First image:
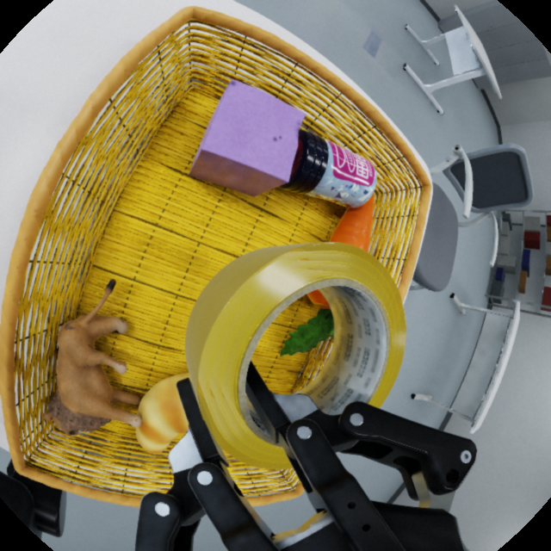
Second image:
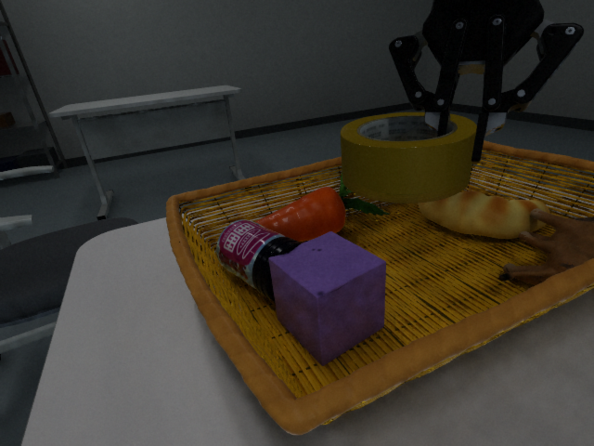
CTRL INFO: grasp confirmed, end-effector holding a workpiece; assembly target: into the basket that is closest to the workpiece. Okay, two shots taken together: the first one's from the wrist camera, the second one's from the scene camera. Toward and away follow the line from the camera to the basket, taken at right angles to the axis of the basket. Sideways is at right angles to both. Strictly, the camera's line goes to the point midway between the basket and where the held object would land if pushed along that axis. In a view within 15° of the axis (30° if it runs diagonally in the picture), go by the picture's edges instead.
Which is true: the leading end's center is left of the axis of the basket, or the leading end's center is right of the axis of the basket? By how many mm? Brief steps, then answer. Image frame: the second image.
Leading end at [402, 176], basket at [407, 195]
Gap along the axis ≈ 11.3 mm
Pushed straight in, it lands at [402, 187]
Its miss has a component of 5.4 px left
Scale that way ≈ 1.14 px/mm
Offset = 5.4 / 1.14 = 4.7 mm
Final answer: left, 4.7 mm
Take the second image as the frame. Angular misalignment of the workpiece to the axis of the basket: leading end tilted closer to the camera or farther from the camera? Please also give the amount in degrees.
farther, 3 deg
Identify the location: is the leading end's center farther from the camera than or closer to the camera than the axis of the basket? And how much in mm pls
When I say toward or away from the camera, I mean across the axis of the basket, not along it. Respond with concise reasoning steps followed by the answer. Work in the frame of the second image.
The second image: leading end at [402, 176], basket at [407, 195]
The first image: leading end at [282, 342], basket at [255, 315]
Let g be the gap along the axis, d the offset away from the second image's camera, and s the offset to the right in the second image
s ≈ -4.7 mm
In the second image it looks 17.5 mm out along the axis: 0.92 g + 0.38 d = 17.5
In the first image it looks 21.9 mm out along the axis: 0.47 g + 0.79 d - 0.4 s = 21.9
Solving: g = 11.3 mm, d = 18.6 mm
Final answer: farther, 18.6 mm
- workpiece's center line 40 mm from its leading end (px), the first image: [322, 368]
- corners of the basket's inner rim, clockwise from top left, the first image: [207, 1], [429, 182], [299, 498], [21, 471]
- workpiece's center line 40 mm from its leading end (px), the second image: [404, 133]
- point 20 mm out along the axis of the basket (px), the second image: [408, 173]
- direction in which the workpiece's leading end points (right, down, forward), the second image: [0.11, 0.86, 0.49]
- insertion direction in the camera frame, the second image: [0.09, 0.89, 0.44]
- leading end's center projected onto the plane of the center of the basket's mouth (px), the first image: [273, 336]
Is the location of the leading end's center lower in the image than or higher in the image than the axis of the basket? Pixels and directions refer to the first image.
lower
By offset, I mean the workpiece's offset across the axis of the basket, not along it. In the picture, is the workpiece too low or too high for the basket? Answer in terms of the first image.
It's too low in the picture.
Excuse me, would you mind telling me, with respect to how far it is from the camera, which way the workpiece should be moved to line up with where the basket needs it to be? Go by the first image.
Nearer the camera
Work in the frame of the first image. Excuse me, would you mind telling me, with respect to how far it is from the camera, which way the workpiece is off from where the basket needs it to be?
Too far from the camera
